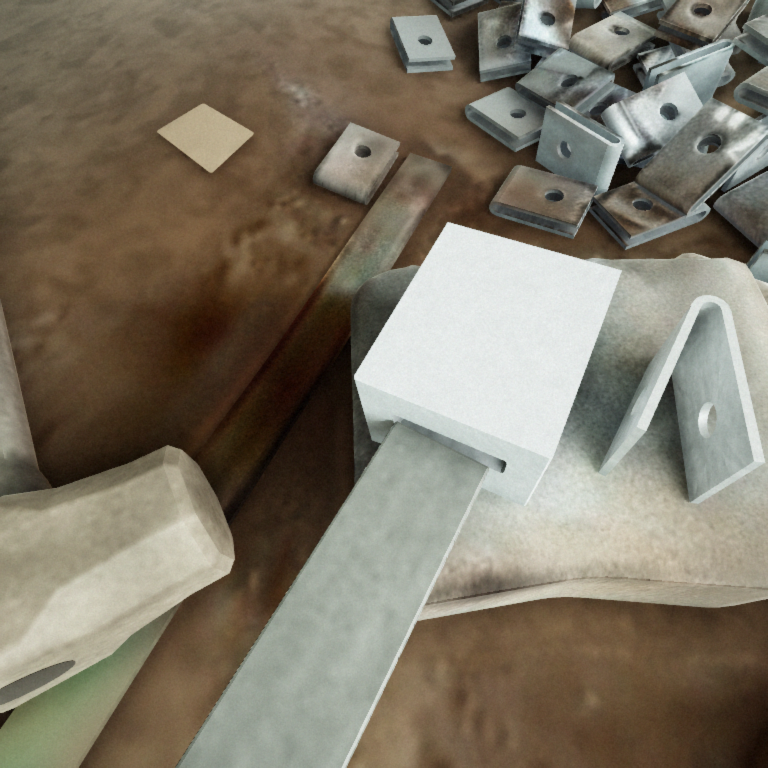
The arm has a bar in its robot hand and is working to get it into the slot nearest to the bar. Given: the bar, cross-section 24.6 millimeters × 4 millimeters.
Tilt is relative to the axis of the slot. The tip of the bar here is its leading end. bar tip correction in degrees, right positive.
-3.0
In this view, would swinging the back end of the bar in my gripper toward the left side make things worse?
Yes
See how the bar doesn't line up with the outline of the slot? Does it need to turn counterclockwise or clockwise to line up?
counterclockwise
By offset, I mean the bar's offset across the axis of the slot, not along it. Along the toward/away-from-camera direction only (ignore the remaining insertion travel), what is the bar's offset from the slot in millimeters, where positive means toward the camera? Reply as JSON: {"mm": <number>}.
{"mm": -1}
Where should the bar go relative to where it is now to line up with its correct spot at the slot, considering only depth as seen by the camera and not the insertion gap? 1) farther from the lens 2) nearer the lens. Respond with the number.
2
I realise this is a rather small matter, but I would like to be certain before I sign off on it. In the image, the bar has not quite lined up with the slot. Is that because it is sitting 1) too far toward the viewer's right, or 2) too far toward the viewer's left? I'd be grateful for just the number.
2
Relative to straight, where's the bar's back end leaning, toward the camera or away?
It's leaning toward the camera.
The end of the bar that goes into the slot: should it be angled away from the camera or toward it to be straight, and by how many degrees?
Toward the camera, 6.1°
